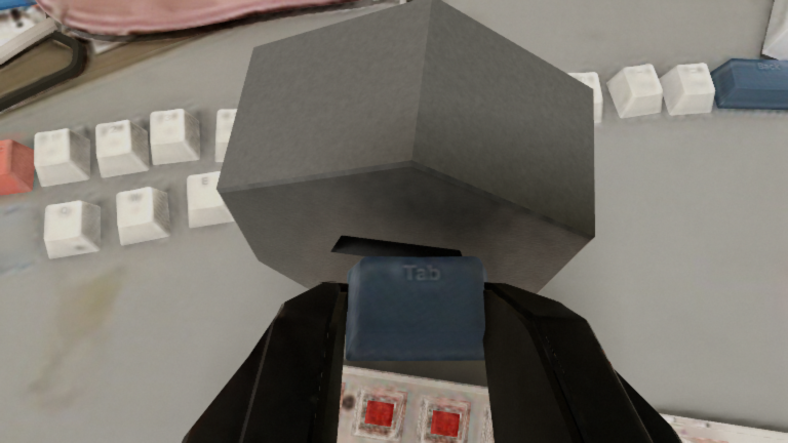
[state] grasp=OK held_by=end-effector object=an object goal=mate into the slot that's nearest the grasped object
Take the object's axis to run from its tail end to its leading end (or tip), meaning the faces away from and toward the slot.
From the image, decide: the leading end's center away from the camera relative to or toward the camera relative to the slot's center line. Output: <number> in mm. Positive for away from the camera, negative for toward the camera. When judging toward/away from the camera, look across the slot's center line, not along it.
-8.9
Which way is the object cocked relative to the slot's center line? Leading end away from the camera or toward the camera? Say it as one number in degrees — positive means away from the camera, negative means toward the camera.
3
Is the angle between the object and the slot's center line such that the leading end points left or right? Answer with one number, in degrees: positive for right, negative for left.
-8
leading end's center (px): [419, 260]
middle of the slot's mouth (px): [399, 252]
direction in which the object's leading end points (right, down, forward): [-0.01, -0.90, 0.43]
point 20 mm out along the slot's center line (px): [387, 347]
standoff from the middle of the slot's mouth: 4.4 mm
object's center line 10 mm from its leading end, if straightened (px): [413, 311]
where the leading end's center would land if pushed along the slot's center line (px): [421, 239]
